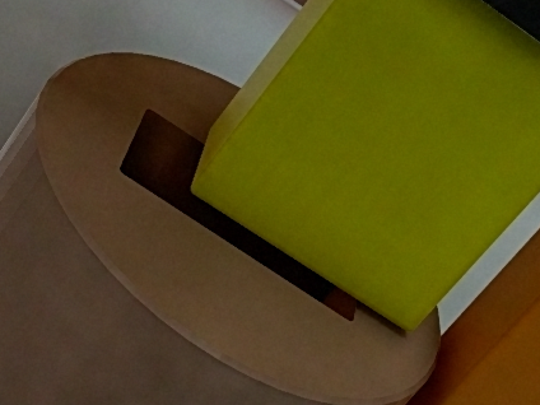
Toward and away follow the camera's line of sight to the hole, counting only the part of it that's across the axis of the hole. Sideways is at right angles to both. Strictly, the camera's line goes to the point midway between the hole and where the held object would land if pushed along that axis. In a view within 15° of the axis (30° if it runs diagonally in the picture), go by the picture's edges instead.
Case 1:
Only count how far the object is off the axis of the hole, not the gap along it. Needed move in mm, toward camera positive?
3.6 mm

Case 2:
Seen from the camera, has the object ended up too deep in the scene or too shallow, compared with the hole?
Too deep

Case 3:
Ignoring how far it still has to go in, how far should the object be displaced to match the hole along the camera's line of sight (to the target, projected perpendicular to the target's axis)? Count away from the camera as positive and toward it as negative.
-3.6 mm

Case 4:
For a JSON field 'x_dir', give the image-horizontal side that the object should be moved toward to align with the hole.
left

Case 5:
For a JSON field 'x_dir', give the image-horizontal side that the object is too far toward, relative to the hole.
right
